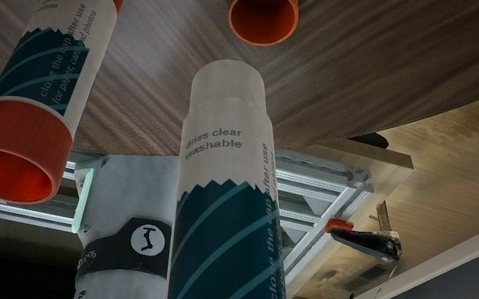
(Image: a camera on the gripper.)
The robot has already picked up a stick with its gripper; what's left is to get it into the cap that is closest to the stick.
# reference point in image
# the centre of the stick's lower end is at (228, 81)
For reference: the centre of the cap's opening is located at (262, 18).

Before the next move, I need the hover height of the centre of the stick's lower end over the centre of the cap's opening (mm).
35.6

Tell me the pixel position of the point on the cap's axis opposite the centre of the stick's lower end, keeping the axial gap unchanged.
(259, 84)

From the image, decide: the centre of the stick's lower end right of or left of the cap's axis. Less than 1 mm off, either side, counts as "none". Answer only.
left

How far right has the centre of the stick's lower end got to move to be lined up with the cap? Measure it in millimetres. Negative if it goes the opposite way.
10.4

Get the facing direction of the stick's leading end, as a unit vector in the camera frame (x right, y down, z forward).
[-0.01, -0.72, 0.69]

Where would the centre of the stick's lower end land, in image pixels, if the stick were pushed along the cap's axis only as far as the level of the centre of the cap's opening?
(234, 16)

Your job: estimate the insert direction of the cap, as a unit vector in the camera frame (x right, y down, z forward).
[0.06, -0.78, 0.63]

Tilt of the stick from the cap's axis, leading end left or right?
left

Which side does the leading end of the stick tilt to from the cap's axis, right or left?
left

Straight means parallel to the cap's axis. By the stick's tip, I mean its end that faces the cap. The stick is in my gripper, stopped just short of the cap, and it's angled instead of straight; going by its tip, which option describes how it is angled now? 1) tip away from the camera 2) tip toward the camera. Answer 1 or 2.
1

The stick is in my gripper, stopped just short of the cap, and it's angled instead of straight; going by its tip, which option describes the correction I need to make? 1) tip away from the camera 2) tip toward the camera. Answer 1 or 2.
2
